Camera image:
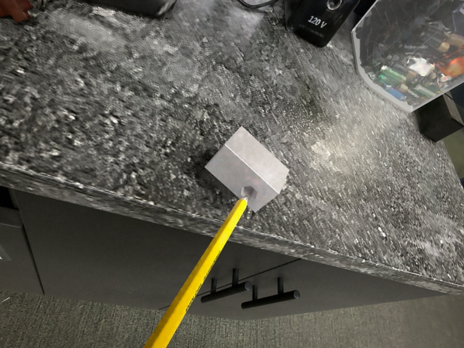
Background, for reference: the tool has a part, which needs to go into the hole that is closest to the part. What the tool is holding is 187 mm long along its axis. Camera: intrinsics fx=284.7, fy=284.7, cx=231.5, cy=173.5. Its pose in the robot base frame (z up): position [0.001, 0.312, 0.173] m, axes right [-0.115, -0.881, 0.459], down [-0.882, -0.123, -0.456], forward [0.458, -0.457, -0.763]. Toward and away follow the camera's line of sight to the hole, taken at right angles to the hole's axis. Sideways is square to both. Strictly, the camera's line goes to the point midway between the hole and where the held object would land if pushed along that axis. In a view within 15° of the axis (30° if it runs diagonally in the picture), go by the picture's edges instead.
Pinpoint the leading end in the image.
[246, 196]
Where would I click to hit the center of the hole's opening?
[248, 193]
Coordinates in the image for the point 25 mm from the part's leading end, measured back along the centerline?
[235, 214]
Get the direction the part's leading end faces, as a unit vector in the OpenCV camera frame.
[0.34, -0.42, 0.84]
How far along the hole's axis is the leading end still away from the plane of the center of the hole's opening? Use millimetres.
7.0 mm
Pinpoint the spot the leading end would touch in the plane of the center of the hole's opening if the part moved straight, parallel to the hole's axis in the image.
[249, 191]
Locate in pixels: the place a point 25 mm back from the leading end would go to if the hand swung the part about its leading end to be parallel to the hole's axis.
[234, 216]
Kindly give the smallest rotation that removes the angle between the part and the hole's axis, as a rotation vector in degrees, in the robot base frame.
[-3, -4, 2]
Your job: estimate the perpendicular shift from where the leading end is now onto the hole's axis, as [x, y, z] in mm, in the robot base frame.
[-0.8, -0.3, -1.8]
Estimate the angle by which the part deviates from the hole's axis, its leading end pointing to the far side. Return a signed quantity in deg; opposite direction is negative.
5
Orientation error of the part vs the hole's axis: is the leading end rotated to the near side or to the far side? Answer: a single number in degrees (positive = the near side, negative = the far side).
-5
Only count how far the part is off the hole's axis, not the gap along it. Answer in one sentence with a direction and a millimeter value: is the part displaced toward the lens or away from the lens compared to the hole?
It is displaced 2.0 mm toward the lens.
